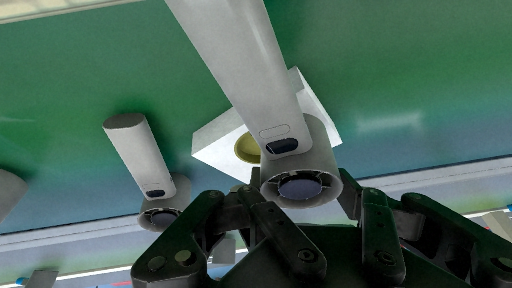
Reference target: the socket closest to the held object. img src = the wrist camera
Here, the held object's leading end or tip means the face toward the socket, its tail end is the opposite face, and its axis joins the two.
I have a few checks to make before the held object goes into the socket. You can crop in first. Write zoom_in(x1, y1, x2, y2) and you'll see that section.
zoom_in(220, 20, 420, 220)
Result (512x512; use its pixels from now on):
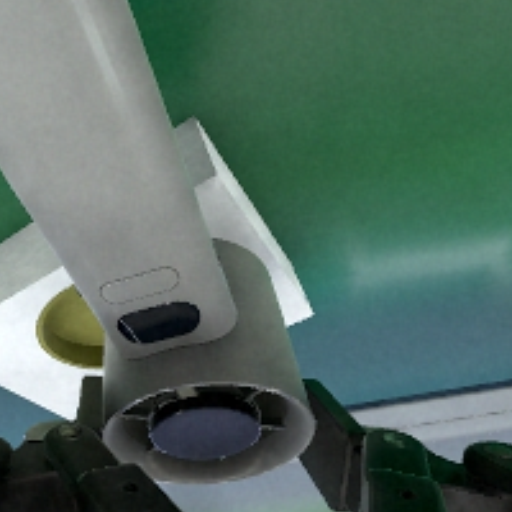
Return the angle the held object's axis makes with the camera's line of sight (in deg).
47.8°
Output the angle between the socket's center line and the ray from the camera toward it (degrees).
54.4°
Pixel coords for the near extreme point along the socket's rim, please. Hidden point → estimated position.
x=102, y=278
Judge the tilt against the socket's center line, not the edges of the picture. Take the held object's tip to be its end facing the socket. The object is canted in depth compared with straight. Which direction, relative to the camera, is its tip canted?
Away from the camera
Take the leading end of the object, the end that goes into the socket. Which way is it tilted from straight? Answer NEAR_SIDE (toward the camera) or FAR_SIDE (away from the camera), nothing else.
FAR_SIDE
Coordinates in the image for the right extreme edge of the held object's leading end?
x=271, y=285
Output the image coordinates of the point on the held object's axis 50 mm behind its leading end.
x=204, y=428
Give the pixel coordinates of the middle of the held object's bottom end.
x=187, y=296
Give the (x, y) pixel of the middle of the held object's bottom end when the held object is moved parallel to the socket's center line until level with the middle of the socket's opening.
x=181, y=277
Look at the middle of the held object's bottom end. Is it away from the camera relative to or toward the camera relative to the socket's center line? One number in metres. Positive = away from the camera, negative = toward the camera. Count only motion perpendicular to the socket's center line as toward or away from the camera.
-0.020
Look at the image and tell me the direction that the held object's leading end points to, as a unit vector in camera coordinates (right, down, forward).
[0.02, -0.76, 0.65]
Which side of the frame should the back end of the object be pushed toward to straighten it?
Right
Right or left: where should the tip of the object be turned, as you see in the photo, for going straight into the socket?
left
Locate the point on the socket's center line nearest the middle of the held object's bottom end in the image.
x=120, y=345
